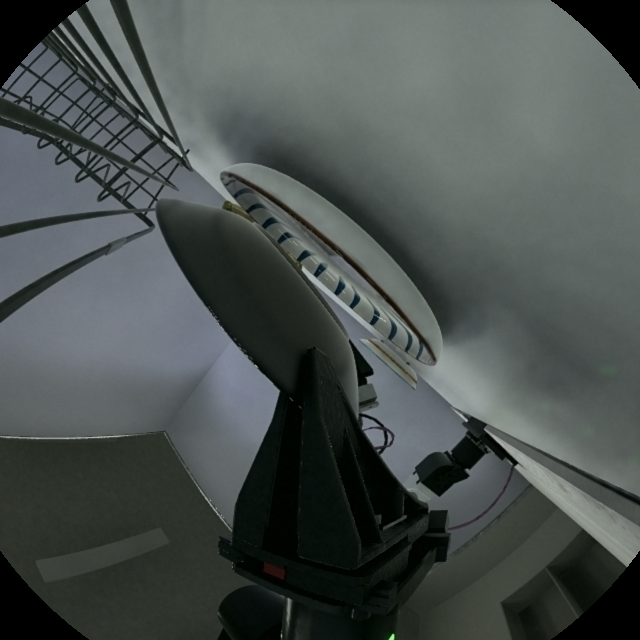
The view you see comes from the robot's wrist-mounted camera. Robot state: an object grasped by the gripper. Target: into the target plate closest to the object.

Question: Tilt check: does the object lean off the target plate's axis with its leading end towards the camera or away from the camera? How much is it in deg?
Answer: Away, 4 degrees
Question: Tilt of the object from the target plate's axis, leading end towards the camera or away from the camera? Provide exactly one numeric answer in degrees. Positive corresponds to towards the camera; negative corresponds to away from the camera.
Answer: -4
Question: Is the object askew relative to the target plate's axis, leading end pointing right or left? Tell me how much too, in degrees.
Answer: Right, 9 degrees
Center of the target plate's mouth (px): (323, 273)
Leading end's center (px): (301, 281)
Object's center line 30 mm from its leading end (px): (267, 308)
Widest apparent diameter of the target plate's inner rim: 276 px
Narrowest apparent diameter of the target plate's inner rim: 31 px
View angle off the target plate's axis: 85 degrees
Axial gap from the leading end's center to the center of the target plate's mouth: 15.2 mm
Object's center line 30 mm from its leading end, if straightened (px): (272, 313)
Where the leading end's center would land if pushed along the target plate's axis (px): (315, 264)
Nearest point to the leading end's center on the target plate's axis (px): (309, 289)
